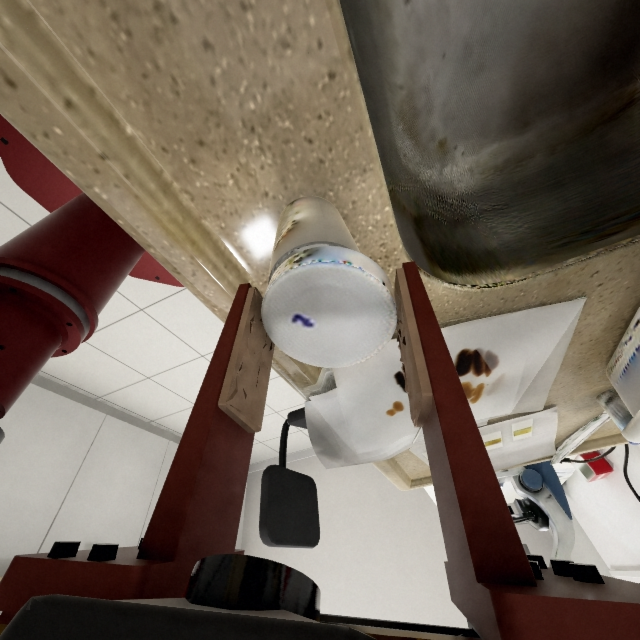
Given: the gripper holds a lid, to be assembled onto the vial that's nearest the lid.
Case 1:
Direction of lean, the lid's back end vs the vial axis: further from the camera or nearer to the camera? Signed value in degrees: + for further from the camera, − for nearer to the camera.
-7
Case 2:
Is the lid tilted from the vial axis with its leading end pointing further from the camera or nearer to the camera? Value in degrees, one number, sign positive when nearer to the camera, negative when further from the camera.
-7
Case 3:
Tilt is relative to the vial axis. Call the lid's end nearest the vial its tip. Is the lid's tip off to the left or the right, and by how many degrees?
The right, 9°
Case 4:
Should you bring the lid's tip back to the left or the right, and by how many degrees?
The left, 9°
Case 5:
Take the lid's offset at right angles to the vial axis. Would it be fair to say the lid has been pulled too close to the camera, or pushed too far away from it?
pulled
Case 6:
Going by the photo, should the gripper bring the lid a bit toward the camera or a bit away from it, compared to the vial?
A bit away from the camera, 3.2 mm.
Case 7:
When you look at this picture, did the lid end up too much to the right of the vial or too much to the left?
right
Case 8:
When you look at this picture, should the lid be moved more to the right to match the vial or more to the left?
left
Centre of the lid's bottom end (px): (329, 305)
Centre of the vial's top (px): (319, 287)
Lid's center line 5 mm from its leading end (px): (328, 314)
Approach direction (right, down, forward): [-0.09, -0.70, 0.71]
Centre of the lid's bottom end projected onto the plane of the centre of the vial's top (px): (325, 279)
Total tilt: 12°
